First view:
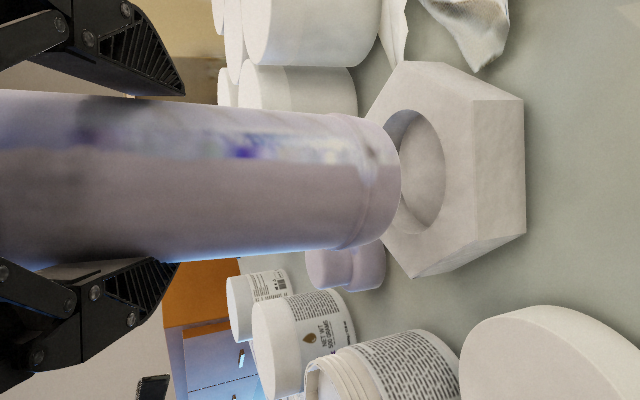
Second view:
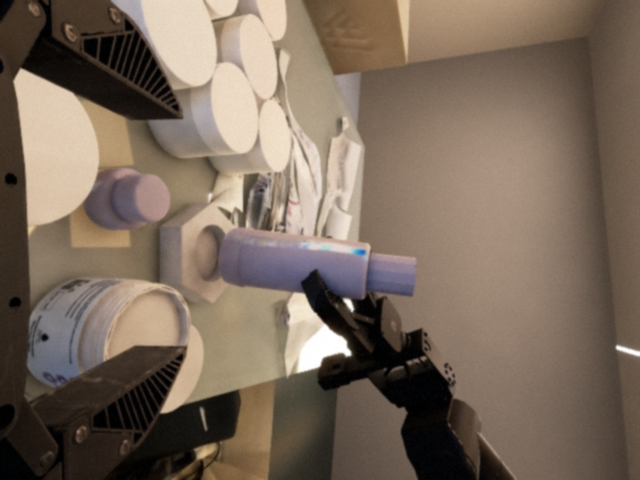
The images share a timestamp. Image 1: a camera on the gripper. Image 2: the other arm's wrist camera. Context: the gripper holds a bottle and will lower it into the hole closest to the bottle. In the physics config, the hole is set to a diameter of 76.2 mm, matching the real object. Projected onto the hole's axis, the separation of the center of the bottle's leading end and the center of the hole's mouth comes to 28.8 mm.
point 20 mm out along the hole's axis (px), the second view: (225, 253)
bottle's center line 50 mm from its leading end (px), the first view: (287, 182)
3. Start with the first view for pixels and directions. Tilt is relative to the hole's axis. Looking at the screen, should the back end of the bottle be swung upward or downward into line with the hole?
downward
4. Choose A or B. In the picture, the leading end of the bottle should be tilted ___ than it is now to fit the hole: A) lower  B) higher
B
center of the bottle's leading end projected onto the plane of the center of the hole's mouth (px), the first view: (405, 178)
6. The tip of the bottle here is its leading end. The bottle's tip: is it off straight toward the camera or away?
Away, by 9°.
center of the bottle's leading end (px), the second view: (230, 255)
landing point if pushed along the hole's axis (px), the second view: (211, 254)
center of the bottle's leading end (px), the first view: (363, 182)
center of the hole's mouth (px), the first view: (404, 172)
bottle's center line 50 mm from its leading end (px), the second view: (266, 259)
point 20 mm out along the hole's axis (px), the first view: (376, 175)
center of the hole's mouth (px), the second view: (212, 253)
